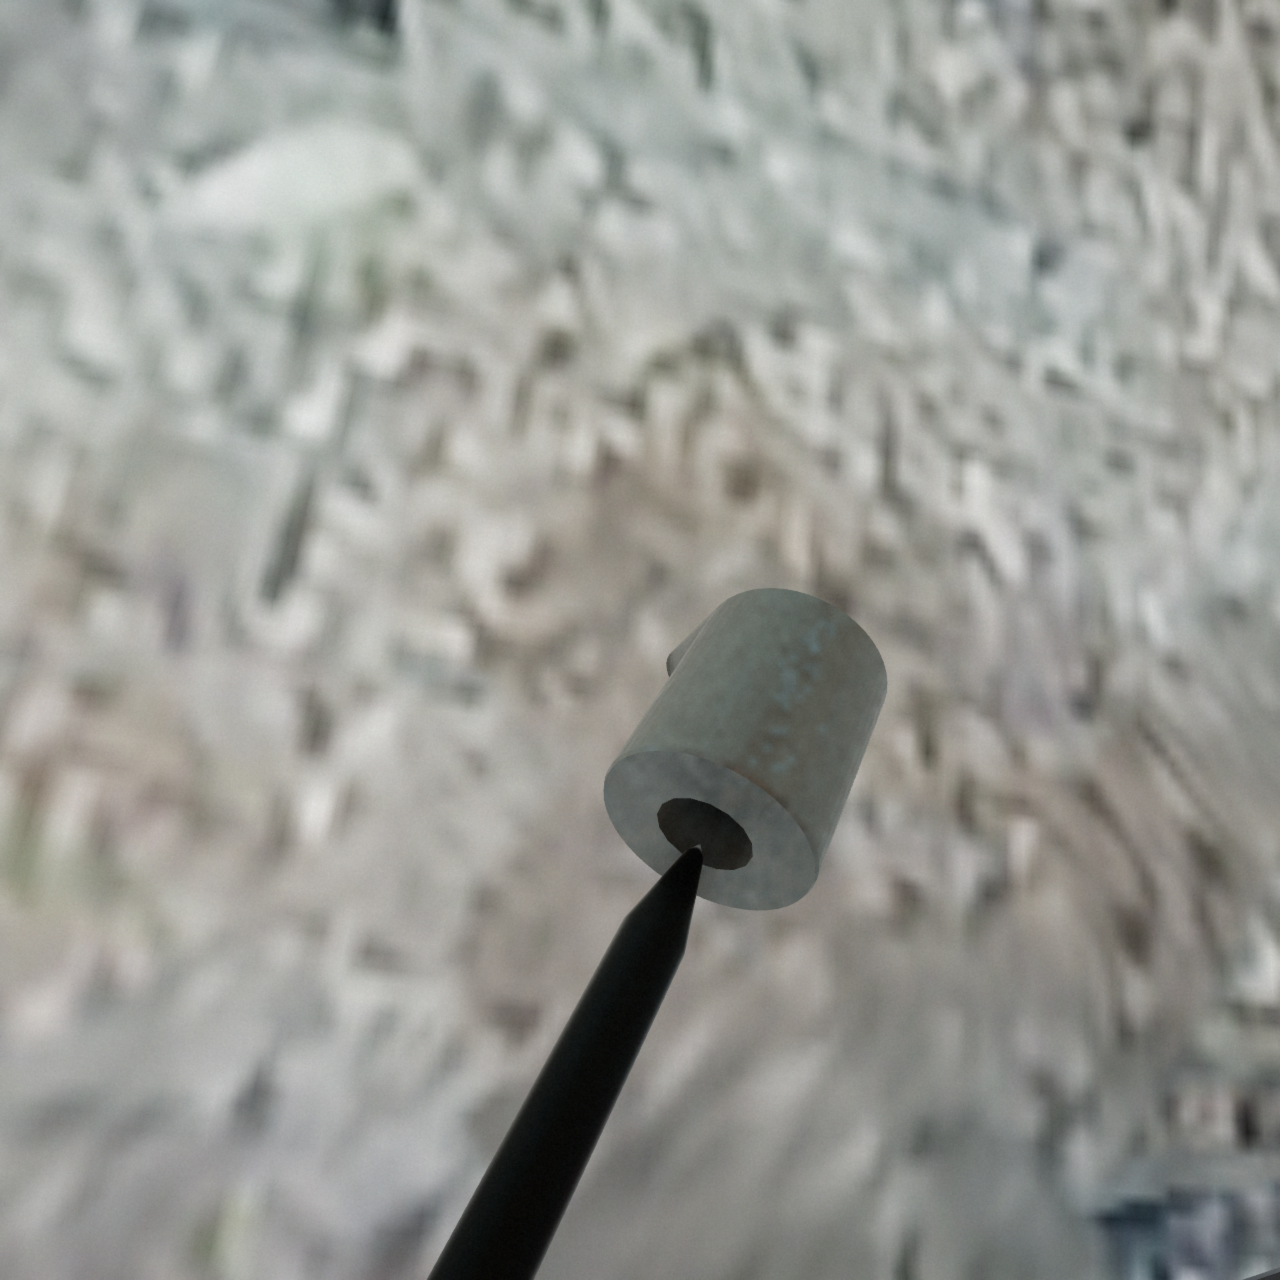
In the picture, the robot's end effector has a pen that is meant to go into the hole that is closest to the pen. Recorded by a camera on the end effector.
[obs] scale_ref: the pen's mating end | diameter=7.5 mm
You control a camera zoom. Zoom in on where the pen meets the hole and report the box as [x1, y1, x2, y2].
[460, 750, 840, 1130]
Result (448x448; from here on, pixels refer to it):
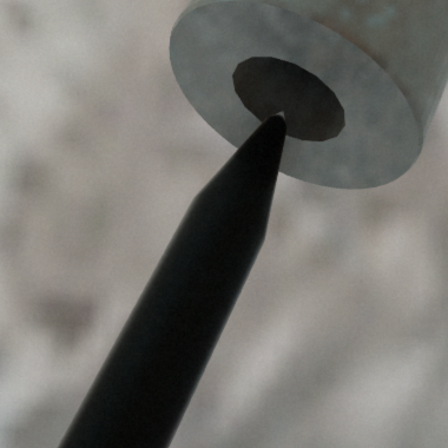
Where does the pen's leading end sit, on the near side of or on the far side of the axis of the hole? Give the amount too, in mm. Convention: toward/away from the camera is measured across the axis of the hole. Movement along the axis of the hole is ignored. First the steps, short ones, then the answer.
Leading end at (283, 110), hole at (287, 100)
Gap along the axis ≈ 0.4 mm
Pushed straight in, it lands at (284, 108)
Its miss has a component of 8.6 px to the far side
Scale that way ≈ 5.46 px/mm
Offset = 8.6 / 5.46 = 1.6 mm
Final answer: 1.6 mm to the far side
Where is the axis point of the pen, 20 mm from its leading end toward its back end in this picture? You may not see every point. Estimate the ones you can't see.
(198, 278)
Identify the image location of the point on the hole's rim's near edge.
(304, 68)
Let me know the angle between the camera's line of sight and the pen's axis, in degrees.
54
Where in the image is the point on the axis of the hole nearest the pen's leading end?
(286, 102)
